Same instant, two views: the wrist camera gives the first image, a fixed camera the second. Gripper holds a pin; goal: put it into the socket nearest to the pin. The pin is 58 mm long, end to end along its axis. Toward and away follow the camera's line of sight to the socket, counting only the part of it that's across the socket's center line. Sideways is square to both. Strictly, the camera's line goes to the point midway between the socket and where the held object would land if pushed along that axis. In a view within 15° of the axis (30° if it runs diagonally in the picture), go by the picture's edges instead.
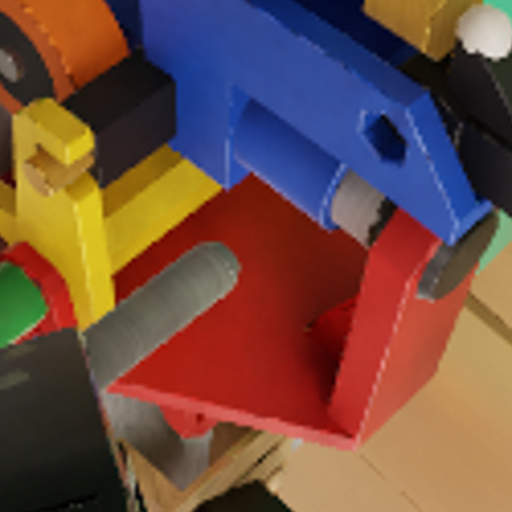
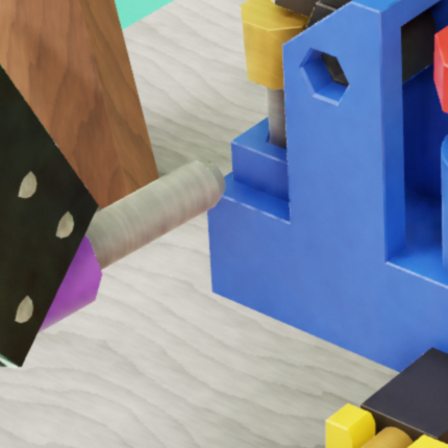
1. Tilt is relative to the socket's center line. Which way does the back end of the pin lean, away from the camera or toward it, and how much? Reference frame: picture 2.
Away from the camera, 2 degrees.
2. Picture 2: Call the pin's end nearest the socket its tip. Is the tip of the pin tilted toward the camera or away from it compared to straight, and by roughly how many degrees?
Toward the camera, 2°
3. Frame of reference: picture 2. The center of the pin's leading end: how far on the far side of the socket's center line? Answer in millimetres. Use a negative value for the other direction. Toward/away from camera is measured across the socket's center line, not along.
-1.0
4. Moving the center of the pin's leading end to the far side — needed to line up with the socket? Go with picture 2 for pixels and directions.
yes
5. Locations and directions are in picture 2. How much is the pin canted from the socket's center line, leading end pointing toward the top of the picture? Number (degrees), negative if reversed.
-4
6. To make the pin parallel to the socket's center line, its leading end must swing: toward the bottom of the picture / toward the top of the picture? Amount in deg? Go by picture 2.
4° up
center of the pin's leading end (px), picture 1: (224, 258)
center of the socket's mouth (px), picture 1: (382, 138)
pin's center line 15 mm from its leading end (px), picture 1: (149, 316)
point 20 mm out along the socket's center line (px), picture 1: (293, 207)
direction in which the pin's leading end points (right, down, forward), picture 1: [0.75, -0.60, 0.28]
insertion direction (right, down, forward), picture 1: [0.76, -0.62, 0.20]
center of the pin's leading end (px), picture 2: (212, 178)
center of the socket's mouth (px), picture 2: (324, 76)
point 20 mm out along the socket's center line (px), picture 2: (246, 129)
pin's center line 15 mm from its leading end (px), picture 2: (142, 216)
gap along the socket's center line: 32.2 mm
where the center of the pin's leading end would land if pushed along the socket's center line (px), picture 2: (339, 91)
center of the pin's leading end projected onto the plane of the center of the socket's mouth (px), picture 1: (371, 144)
